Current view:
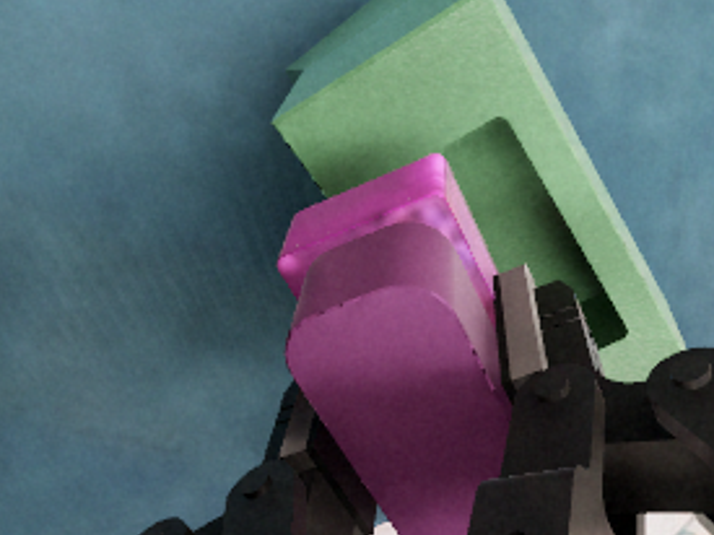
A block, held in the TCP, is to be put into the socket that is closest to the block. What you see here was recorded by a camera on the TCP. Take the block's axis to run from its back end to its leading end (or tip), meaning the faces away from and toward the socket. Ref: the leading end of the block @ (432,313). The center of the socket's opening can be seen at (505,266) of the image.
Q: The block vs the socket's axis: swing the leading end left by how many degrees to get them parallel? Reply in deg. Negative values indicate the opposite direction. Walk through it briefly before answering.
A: Leading end at (432,313)
30 mm back along its center line: (430,403)
If it were straight, that would be at (427,402)
The difference has a component of 3.0 px right
At about 5.66 px/mm, that's 3.0 / 5.66 = 0.5 mm
Its back end leans asin(0.5 / 30) = 1° that way, so its leading end points left
So: -1

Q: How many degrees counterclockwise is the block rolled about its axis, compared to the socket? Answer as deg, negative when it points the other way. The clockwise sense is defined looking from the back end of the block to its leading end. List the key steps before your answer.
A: Across its leading end, its midline runs from (362,339) to (505,285)
Matched to the socket, that would run from (367,346) to (500,278)
So it's rolled about 7° clockwise
So: -7

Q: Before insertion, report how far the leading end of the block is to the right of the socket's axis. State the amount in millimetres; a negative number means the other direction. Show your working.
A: Leading end at (432,313), socket at (505,266)
Gap along the axis ≈ 26.7 mm
Pushed straight in, it lands at (435,253)
Its miss has a component of 69.9 px left
Scale that way ≈ 4.22 px/mm
Offset = 69.9 / 4.22 = 16.6 mm
So: -16.6

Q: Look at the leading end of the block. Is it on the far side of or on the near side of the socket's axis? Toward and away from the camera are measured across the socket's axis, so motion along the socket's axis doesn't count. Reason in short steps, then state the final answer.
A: Leading end at (432,313), socket at (505,266)
Gap along the axis ≈ 26.7 mm
Pushed straight in, it lands at (435,253)
Its miss has a component of 14.2 px to the near side
Scale that way ≈ 3.72 px/mm
Offset = 14.2 / 3.72 = 3.8 mm
So: near side

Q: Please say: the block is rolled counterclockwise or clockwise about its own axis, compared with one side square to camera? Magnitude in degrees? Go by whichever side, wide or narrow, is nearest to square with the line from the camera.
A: counterclockwise, 25°

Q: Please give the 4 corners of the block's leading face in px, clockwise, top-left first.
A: (289,215), (441,149), (557,399), (424,443)

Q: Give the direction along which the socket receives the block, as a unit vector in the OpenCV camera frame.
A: [0.06, -0.52, 0.85]

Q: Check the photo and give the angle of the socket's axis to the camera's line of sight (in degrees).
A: 29°

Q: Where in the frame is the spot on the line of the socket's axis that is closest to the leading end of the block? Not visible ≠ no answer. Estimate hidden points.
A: (512,326)
